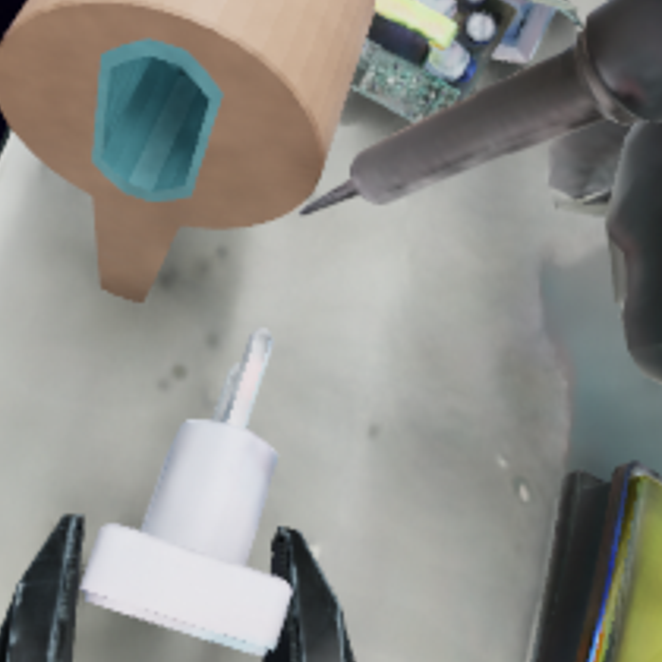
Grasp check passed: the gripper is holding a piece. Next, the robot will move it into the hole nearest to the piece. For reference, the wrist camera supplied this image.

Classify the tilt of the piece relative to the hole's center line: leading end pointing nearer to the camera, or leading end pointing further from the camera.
nearer

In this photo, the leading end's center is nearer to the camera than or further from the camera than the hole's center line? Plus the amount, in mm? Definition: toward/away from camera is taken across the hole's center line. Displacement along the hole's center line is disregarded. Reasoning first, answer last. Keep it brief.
Leading end at (251, 349), hole at (150, 130)
Gap along the axis ≈ 24.2 mm
Pushed straight in, it lands at (289, 235)
Its miss has a component of 49.5 px further from the camera
Scale that way ≈ 3.18 px/mm
Offset = 49.5 / 3.18 = 15.6 mm
So: 15.6 mm further

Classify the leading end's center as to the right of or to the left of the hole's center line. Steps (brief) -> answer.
Leading end at (251, 349), hole at (150, 130)
Gap along the axis ≈ 24.2 mm
Pushed straight in, it lands at (289, 235)
Its miss has a component of 168.1 px to the right
Scale that way ≈ 5.81 px/mm
Offset = 168.1 / 5.81 = 28.9 mm
So: right
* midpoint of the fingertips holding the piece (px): (178, 519)
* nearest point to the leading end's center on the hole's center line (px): (96, 249)
